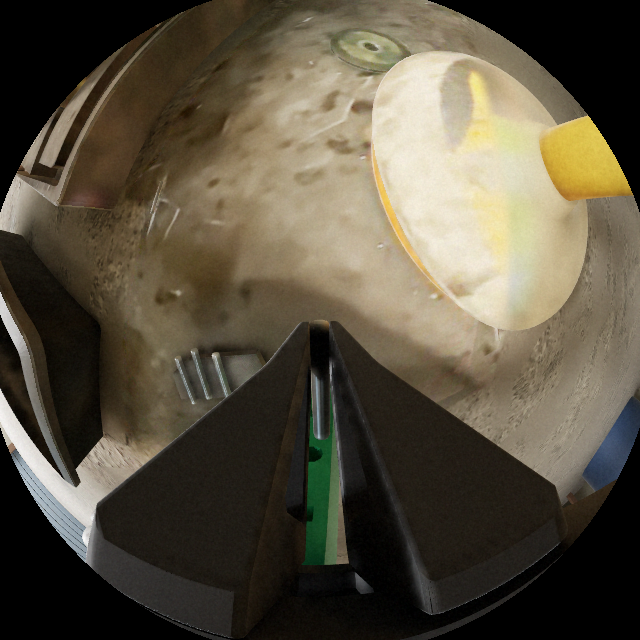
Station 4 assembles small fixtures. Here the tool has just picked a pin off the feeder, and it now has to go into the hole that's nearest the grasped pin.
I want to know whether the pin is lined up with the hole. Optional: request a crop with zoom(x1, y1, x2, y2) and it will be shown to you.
zoom(250, 340, 410, 500)
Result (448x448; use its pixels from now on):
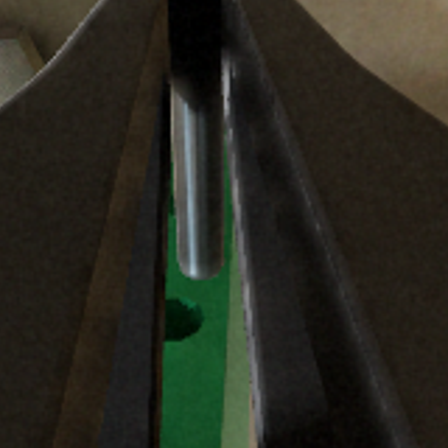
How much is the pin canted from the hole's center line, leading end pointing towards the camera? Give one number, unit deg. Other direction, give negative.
-2
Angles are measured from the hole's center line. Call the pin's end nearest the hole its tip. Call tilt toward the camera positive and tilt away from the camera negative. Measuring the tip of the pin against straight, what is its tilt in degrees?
-2°
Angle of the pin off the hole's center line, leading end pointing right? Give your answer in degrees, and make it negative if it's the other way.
-6
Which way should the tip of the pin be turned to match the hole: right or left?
Right
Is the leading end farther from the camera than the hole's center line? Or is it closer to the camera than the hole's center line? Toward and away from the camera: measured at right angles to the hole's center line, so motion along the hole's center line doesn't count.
closer
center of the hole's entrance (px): [174, 319]
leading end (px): [201, 268]
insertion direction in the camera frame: [0.13, 0.95, 0.27]
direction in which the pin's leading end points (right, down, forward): [0.02, 0.96, 0.28]
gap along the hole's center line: 21 mm
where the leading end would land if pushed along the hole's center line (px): [216, 346]
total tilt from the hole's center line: 6°
